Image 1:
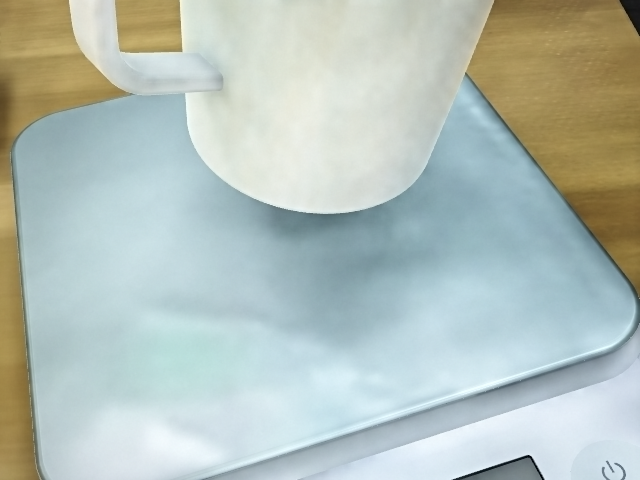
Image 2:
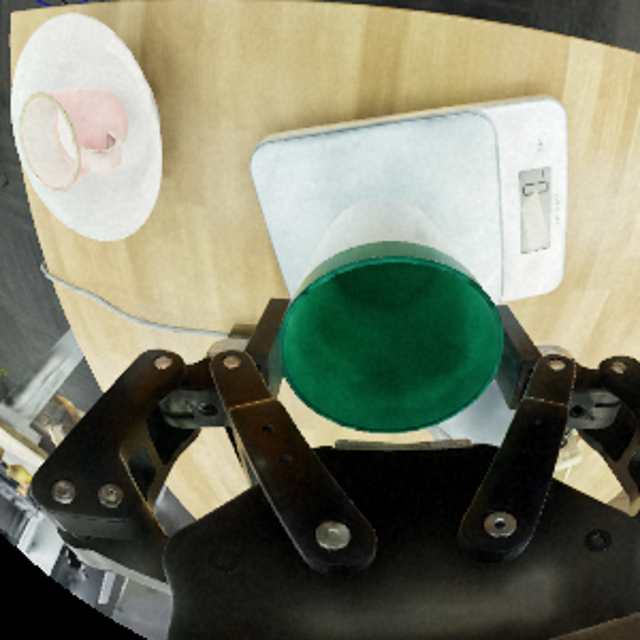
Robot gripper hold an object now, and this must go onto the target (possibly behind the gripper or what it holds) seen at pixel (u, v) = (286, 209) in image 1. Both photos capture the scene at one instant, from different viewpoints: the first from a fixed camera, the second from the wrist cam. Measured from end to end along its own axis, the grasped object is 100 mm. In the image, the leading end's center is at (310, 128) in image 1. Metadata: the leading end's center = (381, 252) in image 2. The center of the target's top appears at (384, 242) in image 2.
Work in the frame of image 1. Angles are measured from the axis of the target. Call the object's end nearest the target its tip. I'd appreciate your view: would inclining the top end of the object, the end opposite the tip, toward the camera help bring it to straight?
No

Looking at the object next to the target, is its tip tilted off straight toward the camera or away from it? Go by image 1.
Its tip is tilted off away from the camera.

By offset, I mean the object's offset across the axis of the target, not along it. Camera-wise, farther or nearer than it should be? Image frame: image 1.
Farther

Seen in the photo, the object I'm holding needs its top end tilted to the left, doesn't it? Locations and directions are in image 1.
Yes

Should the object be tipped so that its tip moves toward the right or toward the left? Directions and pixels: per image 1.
Its tip should move toward the right.
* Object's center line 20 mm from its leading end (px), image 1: (320, 67)
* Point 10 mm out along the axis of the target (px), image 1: (282, 182)
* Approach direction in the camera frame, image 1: [0.07, 0.70, 0.71]
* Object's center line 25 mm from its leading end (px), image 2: (383, 270)
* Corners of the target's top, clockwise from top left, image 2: (242, 145), (494, 107), (503, 312), (303, 335)
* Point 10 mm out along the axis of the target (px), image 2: (384, 250)
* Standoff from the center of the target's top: 26.3 mm
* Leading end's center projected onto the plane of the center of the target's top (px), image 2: (382, 230)
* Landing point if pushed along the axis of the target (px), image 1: (316, 201)
